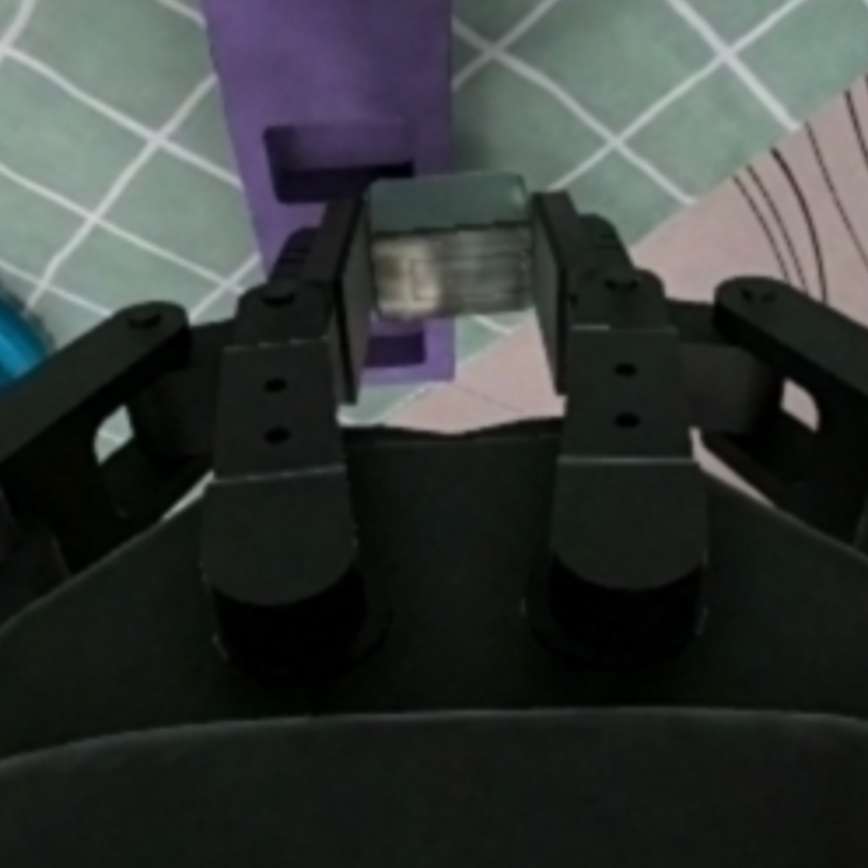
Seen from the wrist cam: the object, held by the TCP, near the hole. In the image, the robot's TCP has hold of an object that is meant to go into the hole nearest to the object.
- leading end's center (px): [447, 217]
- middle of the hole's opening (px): [341, 162]
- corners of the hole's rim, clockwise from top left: [260, 126], [413, 116], [417, 196], [277, 205]
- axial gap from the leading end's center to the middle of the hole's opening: 20 mm
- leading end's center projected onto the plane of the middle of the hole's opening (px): [439, 151]
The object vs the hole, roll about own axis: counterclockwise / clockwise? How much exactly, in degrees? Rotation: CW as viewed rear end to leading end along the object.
2° counterclockwise
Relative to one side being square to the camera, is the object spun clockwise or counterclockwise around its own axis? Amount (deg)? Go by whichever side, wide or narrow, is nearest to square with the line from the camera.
1° clockwise
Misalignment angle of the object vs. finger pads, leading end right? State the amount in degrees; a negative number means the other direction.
-2
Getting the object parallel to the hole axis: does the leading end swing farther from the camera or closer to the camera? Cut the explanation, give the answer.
closer
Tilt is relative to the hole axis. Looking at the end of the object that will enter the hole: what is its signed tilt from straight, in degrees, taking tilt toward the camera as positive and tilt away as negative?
-11°
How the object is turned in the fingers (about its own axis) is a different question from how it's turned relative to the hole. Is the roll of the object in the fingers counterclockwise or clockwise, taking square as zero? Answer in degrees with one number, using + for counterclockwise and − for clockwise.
1
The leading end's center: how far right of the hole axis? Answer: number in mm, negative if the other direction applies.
21
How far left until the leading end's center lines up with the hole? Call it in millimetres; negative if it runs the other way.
21
